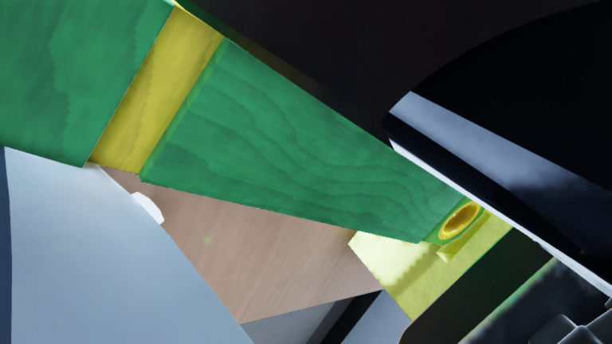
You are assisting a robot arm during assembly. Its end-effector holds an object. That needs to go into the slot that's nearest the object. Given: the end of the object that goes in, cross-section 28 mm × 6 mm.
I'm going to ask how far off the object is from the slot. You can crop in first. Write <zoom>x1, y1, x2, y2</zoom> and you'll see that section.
<zoom>310, 54, 600, 344</zoom>
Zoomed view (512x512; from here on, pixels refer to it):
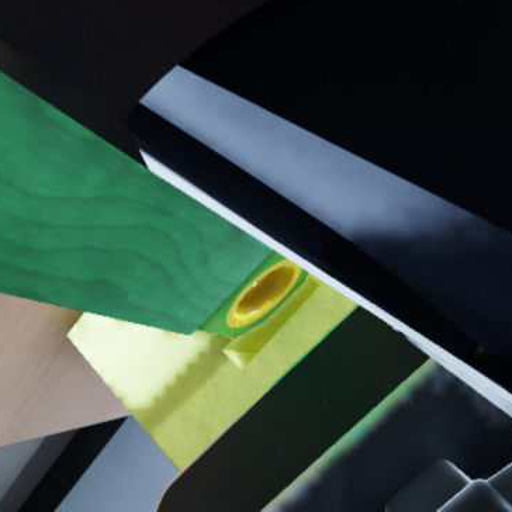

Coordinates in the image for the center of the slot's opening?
(269, 319)

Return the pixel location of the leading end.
(275, 293)

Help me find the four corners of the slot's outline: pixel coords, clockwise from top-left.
(297, 266), (320, 285), (242, 370), (222, 350)

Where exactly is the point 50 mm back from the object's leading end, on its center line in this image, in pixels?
(187, 256)

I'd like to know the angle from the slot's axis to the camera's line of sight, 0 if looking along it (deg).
21 deg

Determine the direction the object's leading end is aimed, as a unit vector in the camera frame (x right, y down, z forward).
[0.64, 0.23, 0.73]

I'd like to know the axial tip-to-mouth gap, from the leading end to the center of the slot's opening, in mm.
3 mm

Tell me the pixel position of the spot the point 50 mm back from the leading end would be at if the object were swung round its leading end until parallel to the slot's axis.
(179, 274)

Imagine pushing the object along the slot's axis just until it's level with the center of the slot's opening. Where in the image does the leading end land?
(280, 294)

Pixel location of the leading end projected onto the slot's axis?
(264, 318)

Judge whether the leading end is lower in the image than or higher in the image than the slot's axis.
higher

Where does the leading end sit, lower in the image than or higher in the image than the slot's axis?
higher

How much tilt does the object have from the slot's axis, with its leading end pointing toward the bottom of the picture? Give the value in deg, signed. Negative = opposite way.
4

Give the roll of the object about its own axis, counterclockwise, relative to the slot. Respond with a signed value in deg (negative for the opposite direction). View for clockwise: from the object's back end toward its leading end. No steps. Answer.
-2

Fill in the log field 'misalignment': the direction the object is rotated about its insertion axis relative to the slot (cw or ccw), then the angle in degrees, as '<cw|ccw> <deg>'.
cw 2

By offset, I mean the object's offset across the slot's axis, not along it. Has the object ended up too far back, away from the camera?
No

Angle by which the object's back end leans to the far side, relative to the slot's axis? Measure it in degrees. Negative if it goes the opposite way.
-1
